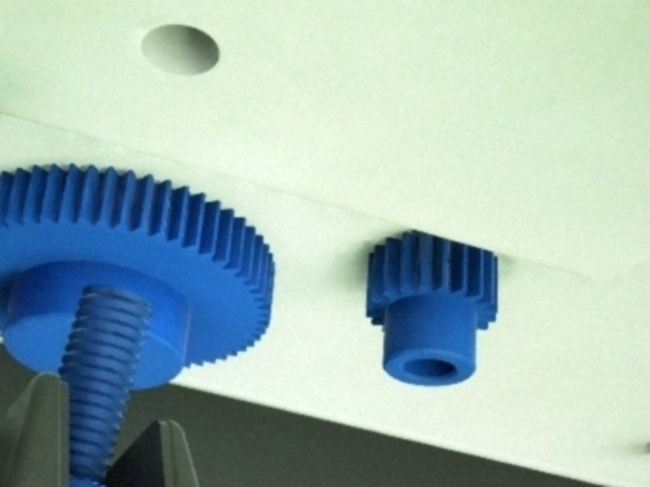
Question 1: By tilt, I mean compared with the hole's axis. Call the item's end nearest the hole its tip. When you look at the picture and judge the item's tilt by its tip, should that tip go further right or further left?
The tip should go further left.
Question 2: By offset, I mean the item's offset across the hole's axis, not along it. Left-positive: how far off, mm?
2 mm
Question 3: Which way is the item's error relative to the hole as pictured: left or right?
Left
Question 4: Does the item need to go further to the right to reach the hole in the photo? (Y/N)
Y
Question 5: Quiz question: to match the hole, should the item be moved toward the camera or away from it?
Toward it
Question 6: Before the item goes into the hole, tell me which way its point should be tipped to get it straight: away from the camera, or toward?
Away
